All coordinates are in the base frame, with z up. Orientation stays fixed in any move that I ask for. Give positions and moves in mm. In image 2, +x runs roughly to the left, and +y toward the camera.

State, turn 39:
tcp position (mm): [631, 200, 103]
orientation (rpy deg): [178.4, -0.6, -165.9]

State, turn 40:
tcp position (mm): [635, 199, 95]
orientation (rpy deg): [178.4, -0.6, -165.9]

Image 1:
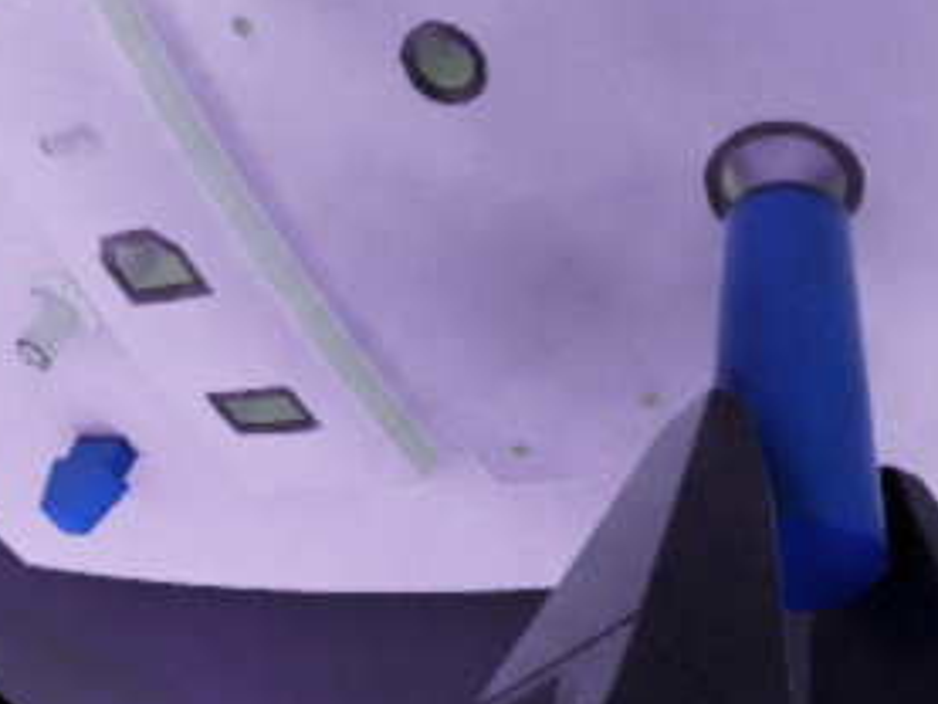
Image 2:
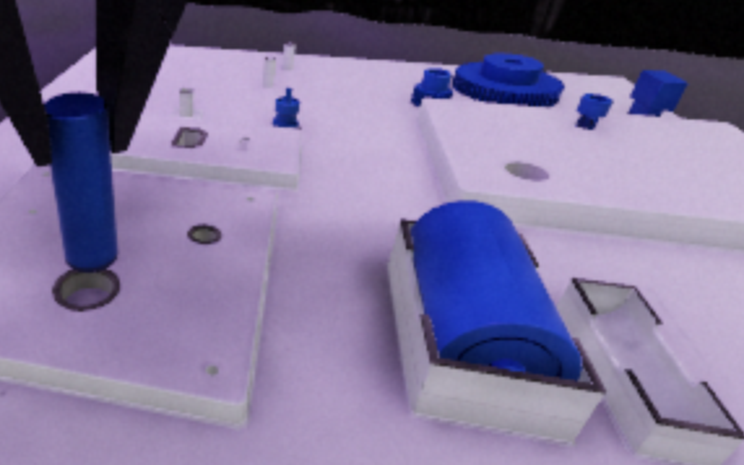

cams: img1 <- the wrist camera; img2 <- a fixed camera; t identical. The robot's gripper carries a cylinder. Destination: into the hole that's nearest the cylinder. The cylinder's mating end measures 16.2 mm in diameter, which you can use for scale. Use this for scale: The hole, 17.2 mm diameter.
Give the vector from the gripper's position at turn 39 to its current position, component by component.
[4, -1, -8]
